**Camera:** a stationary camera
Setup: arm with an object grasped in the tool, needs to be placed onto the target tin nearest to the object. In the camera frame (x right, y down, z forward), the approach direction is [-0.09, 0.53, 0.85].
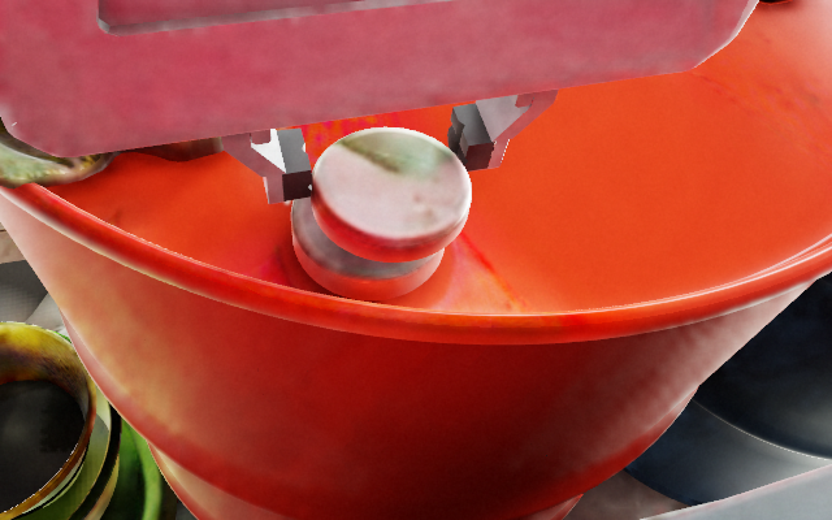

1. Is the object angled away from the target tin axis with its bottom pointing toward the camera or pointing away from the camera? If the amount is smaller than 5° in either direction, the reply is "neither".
neither
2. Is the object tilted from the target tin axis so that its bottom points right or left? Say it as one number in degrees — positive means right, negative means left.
+1
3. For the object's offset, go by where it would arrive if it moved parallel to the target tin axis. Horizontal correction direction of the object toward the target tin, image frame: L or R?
L
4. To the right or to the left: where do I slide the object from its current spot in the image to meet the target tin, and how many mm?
To the left, 6.2 mm
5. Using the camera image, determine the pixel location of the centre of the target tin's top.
(371, 213)
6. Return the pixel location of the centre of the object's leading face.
(390, 199)
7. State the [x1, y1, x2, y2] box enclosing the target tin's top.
[290, 152, 449, 281]
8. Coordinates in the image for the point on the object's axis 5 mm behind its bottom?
(391, 189)
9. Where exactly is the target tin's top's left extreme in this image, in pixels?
(291, 205)
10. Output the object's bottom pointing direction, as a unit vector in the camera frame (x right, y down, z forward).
[-0.08, 0.57, 0.82]
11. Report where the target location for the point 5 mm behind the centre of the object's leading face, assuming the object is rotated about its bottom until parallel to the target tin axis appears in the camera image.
(391, 190)
